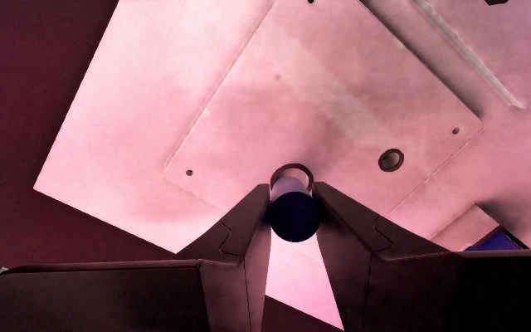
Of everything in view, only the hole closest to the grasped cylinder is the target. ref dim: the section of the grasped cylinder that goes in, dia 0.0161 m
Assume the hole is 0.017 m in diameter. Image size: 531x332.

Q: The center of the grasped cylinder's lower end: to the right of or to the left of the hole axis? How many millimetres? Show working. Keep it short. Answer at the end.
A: Leading end at (288, 192), hole at (291, 183)
Gap along the axis ≈ 7.4 mm
Pushed straight in, it lands at (286, 184)
Its miss has a component of 5.3 px to the left
Scale that way ≈ 2.01 px/mm
Offset = 5.3 / 2.01 = 2.6 mm
=> Left, 2.6 mm

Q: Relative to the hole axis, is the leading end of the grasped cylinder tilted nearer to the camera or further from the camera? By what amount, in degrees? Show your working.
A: If it were straight, the grasped cylinder would be seen about 34° from end-on
It's seen about 9° from end-on
Its back end leans 34 - 9 = 25° nearer to the camera, so its leading end points further from the camera
=> Further, 25 degrees

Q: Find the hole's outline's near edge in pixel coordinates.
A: (288, 168)

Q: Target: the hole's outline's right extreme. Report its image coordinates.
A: (308, 179)

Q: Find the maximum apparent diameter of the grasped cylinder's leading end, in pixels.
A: 34 px

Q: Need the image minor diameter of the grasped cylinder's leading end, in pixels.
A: 33 px

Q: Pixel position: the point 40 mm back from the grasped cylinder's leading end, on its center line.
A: (292, 210)

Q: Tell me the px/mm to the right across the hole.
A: 2.0

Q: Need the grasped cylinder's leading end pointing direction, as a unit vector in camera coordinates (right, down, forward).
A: [0.04, -0.06, 1.00]

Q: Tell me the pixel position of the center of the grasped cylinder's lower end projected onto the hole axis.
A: (294, 191)

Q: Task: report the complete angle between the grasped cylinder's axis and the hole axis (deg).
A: 25 degrees
